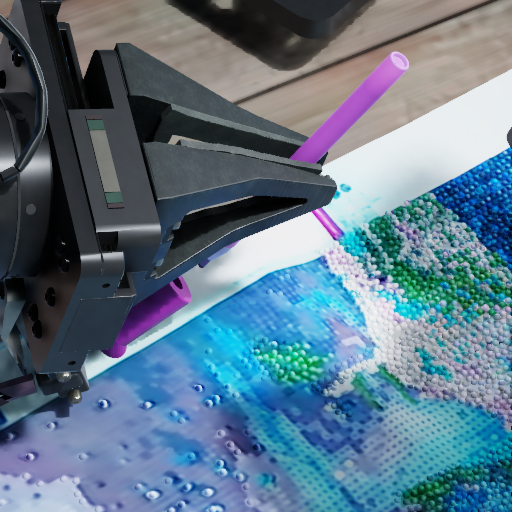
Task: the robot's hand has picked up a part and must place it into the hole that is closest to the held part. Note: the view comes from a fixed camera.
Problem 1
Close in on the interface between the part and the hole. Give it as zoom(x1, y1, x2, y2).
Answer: zoom(130, 240, 230, 340)
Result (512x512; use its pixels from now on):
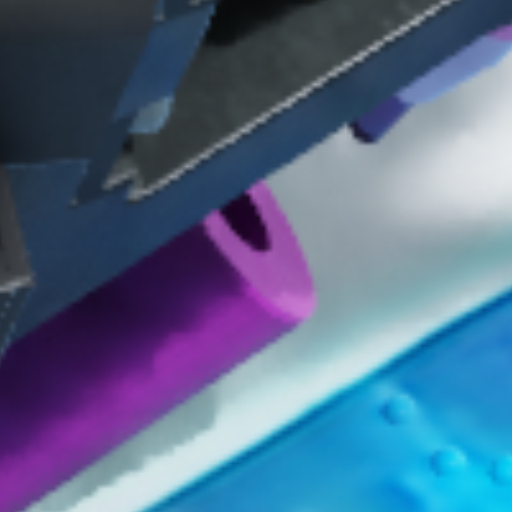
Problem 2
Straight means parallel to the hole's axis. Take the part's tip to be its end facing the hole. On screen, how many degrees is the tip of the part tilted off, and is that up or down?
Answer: 9°, down
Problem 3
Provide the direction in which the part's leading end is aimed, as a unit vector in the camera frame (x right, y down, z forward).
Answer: [-0.53, 0.53, 0.65]
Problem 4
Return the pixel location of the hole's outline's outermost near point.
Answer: (211, 203)
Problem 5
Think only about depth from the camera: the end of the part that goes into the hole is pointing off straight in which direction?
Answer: Away from the camera
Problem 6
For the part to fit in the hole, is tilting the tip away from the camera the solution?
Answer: No
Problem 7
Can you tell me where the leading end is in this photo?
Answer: (362, 130)
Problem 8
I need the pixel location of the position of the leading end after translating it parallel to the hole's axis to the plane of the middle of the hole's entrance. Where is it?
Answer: (209, 233)
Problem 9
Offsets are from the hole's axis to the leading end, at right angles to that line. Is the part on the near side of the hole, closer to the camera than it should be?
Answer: Yes
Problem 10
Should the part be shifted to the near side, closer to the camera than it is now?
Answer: No
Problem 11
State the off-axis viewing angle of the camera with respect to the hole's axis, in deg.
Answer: 75
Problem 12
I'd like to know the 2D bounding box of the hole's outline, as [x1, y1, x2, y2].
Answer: [184, 133, 269, 253]
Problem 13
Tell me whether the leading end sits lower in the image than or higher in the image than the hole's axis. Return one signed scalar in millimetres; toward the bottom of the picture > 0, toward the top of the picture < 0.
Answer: 1.6
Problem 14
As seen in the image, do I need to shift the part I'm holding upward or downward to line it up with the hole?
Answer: upward
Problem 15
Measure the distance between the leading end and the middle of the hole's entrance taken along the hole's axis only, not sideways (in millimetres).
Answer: 12.7
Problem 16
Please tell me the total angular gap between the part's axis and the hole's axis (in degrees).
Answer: 30
